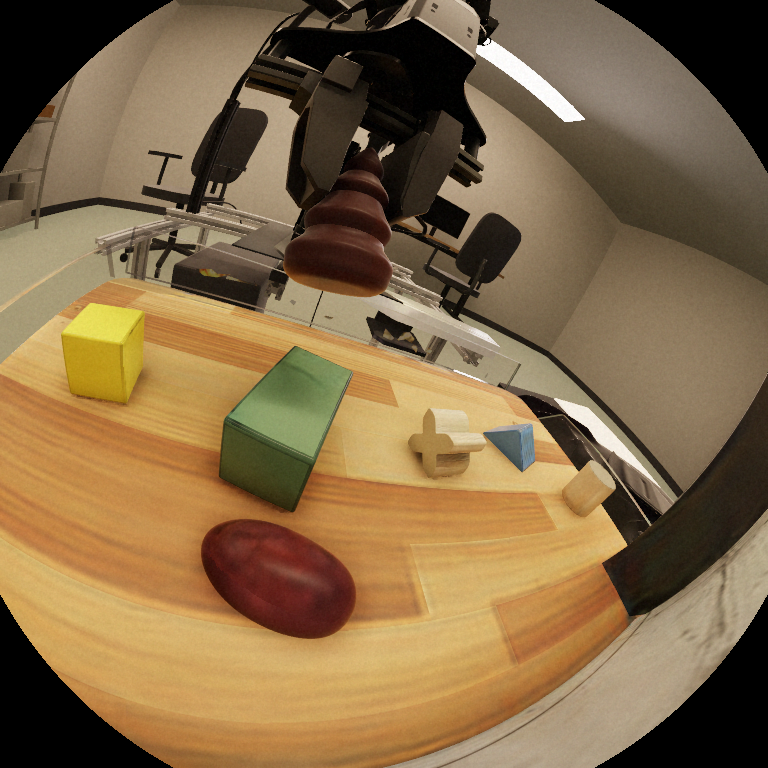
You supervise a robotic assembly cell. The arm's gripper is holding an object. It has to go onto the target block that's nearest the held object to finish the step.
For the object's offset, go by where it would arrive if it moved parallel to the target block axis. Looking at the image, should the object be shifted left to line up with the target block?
No
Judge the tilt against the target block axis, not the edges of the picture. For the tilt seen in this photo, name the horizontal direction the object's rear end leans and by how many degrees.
Left, 9°
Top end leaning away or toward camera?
away
